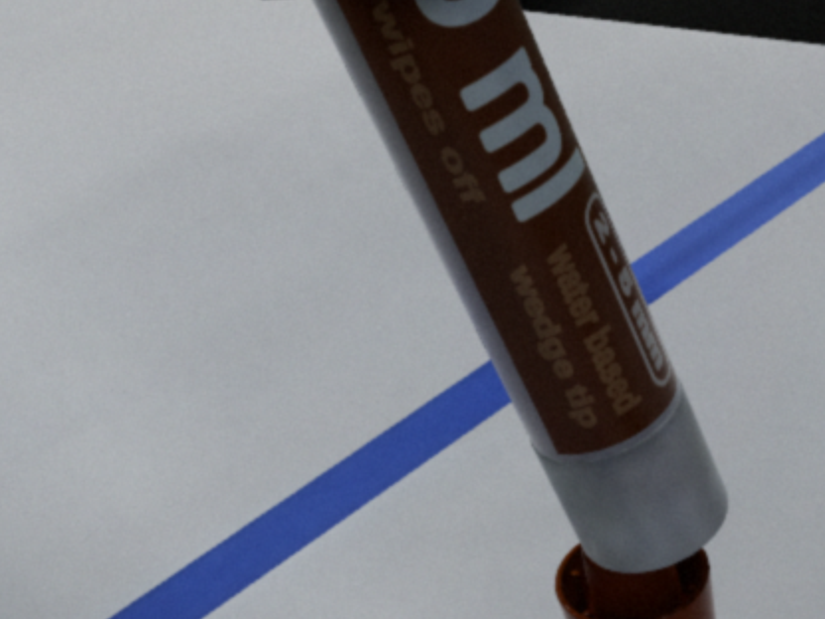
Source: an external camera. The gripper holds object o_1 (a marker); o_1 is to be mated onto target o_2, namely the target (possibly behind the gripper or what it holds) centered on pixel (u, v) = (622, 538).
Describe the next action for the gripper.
Swing the marker's back end 9° right, pivoting on its lower end. Move the marker 0.004 m left. Then slide it straight on.

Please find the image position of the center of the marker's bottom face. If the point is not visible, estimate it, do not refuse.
[654, 519]

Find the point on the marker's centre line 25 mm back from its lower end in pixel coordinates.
[575, 347]

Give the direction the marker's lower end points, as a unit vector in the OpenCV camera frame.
[0.43, 0.79, 0.44]

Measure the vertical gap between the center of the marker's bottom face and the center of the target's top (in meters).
0.002

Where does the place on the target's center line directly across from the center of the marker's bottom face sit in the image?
[619, 524]

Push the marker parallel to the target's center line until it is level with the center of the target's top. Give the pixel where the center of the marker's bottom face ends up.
[657, 533]
